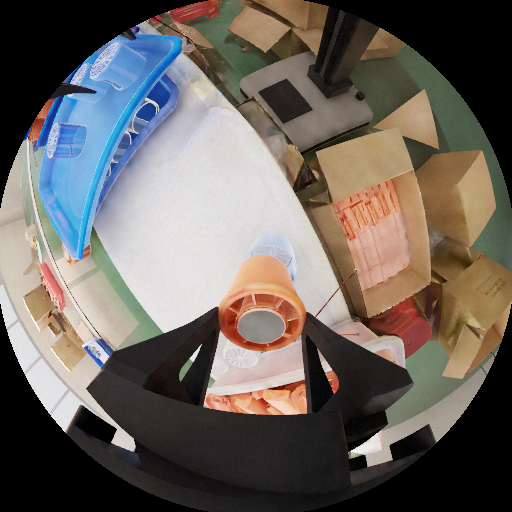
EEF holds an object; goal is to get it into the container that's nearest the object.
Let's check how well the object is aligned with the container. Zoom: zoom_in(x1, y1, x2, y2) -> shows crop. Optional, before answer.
zoom_in(200, 210, 360, 370)
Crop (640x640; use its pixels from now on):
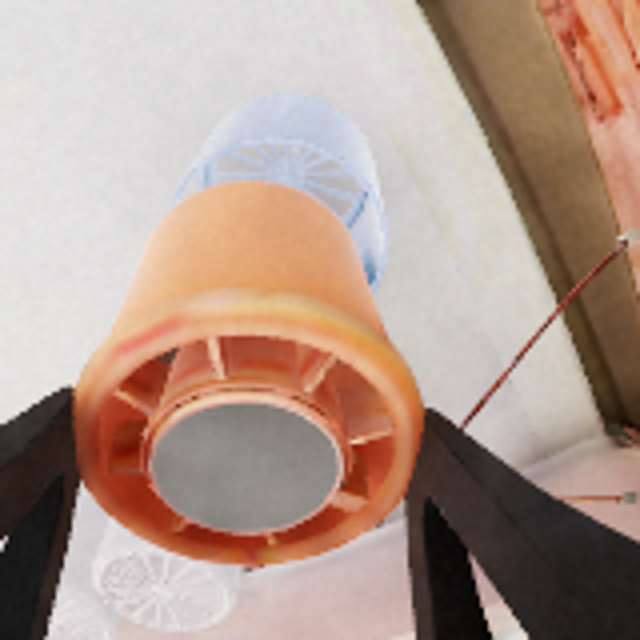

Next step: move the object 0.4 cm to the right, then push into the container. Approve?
No. Tilt the object's rear end 6 degrees to the left, pivoting on its leading end. Then make that move, and slide it straight in.

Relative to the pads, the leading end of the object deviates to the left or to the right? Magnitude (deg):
Left, 1 degree
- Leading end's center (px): [250, 282]
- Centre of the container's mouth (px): [275, 246]
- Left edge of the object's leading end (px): [140, 265]
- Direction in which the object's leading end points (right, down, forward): [0.04, -0.38, 0.93]
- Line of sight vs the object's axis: 30 degrees
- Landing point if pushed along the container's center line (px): [259, 244]
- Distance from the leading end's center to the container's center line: 0.4 cm
